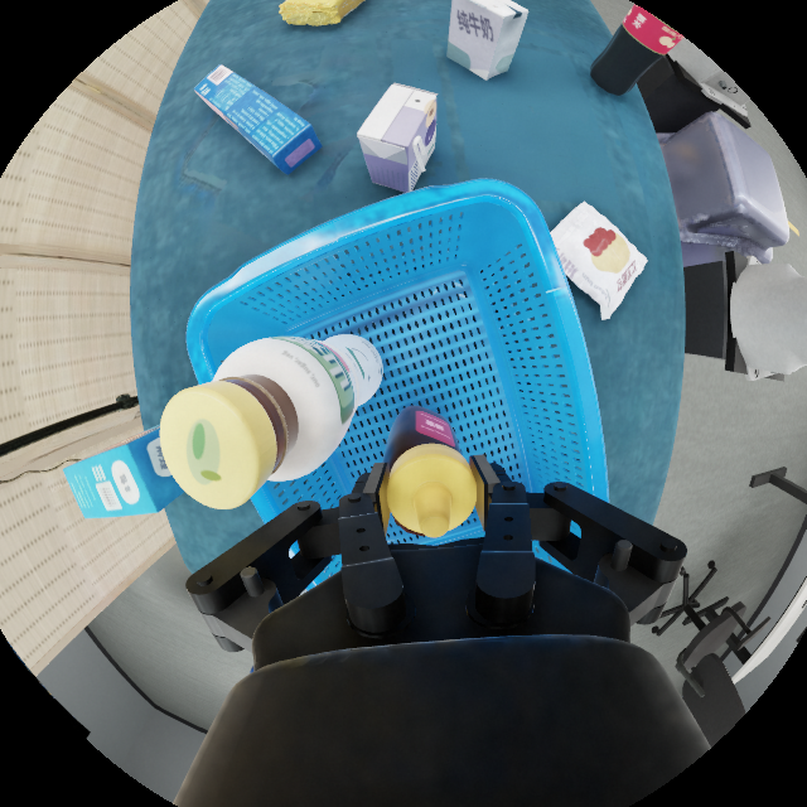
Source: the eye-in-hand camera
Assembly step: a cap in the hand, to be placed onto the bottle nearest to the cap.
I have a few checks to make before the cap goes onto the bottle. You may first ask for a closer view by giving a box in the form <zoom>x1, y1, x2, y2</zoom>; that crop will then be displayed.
<zoom>290, 350, 510, 570</zoom>
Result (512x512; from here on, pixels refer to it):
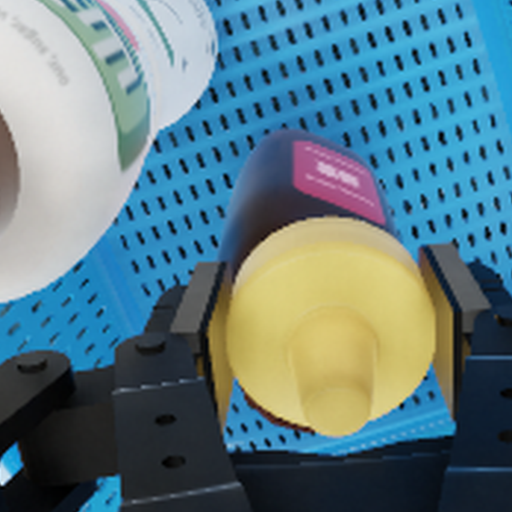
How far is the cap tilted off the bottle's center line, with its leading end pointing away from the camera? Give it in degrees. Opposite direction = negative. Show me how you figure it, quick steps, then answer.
Leading end at [328, 308]
30 mm back along its center line: [335, 382]
If it were straight, that would be at [335, 384]
The difference has a component of 2.4 px towards the camera
At about 4.77 px/mm, that's 2.4 / 4.77 = 0.5 mm
Its rear end leans asin(0.5 / 30) = 1° that way, so its leading end points away from the camera
Answer: 1
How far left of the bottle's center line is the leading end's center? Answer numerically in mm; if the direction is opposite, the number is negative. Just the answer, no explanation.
-4.3
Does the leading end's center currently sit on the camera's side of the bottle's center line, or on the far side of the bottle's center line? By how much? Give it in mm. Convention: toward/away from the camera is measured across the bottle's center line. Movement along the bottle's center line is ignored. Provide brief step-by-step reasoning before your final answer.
Leading end at [328, 308], bottle at [312, 372]
Gap along the axis ≈ 7.3 mm
Pushed straight on, it lands at [327, 293]
Its miss has a component of 78.3 px towards the camera
Scale that way ≈ 3.86 px/mm
Offset = 78.3 / 3.86 = 20.3 mm
Answer: camera's side, 20.3 mm
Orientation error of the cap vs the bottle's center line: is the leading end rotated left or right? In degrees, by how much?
0 deg
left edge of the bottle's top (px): [236, 376]
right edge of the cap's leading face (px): [425, 300]
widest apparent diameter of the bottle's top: 152 px
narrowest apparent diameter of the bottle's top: 126 px
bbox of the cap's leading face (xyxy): [232, 216, 425, 389]
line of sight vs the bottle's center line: 32 deg
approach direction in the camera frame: [0.04, -0.22, 0.98]
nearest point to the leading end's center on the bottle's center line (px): [313, 389]
